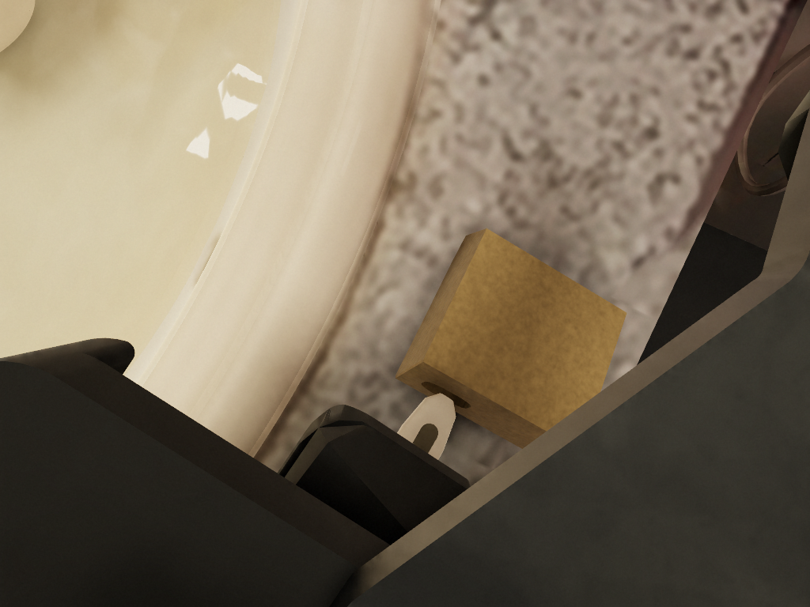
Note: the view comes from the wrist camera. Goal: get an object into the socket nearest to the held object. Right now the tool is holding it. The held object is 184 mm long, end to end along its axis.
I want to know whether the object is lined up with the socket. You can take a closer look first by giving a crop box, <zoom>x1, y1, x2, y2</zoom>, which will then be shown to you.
<zoom>390, 320, 510, 440</zoom>
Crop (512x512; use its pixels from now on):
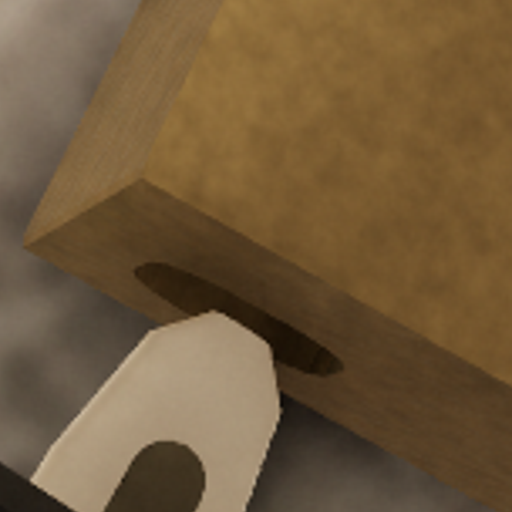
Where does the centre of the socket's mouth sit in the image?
(238, 320)
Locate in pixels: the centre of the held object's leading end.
(240, 329)
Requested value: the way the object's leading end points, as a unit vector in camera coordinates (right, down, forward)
[0.52, -0.81, 0.26]
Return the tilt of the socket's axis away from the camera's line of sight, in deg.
75°
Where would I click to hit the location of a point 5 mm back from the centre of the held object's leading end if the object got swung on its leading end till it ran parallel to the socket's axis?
(206, 403)
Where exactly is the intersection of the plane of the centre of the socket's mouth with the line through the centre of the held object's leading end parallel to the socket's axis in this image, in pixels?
(256, 293)
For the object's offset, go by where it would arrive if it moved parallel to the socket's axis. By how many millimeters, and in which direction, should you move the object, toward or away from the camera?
7 mm away from the camera
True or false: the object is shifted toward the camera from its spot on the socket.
True
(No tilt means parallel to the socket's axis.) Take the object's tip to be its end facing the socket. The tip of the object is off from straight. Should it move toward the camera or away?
away
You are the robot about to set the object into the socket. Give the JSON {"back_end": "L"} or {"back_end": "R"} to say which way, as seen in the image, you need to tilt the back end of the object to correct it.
{"back_end": "R"}
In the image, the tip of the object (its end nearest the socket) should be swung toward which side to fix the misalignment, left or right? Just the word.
left
